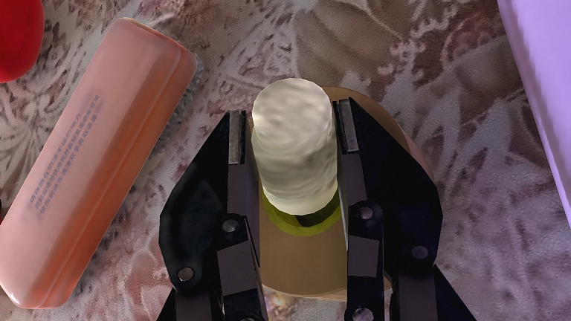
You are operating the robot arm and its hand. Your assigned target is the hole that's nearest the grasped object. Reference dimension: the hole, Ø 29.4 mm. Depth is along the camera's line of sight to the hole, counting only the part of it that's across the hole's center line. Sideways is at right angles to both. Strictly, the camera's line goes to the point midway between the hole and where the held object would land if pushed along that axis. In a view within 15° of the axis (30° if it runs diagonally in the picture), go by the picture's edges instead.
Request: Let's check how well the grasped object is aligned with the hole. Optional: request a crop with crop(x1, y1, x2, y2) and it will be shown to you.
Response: crop(120, 41, 400, 321)
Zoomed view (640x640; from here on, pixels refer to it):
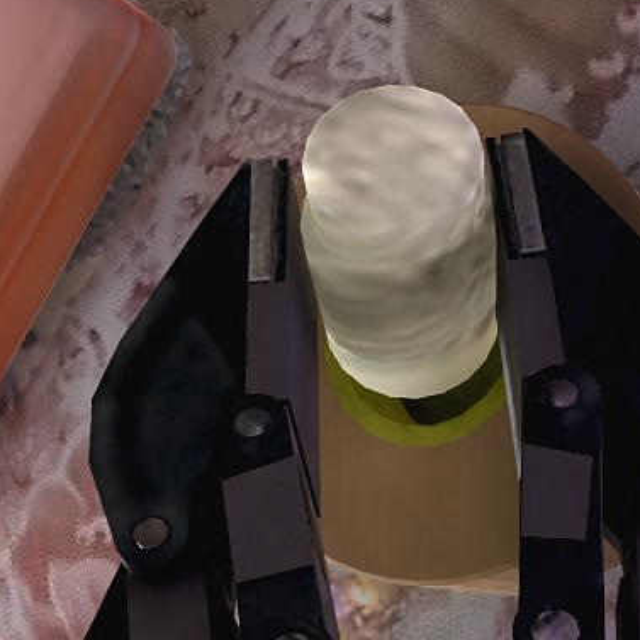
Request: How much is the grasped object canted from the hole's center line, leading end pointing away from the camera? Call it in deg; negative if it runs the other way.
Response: +12.5
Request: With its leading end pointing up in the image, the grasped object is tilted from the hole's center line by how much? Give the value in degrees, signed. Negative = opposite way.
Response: -22.8
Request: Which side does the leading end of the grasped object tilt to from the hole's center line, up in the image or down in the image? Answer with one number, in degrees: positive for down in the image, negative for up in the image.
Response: +22.8
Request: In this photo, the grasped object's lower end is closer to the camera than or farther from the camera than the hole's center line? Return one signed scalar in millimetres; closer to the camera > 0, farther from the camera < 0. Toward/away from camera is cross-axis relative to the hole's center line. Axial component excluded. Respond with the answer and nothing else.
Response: 0
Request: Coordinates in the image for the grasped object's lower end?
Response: (412, 324)
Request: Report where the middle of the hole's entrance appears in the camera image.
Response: (424, 330)
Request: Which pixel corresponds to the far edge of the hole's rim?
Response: (353, 292)
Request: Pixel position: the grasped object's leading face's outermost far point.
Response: (346, 281)
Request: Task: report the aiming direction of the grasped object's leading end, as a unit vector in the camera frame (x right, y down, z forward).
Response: [0.08, 0.51, 0.86]
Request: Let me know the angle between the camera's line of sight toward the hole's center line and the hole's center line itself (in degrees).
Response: 28.9°
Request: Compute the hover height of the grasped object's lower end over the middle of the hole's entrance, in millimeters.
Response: 5 mm
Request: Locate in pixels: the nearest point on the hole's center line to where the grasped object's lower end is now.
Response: (410, 322)
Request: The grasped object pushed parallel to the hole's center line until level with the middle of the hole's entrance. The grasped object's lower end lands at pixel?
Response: (426, 331)
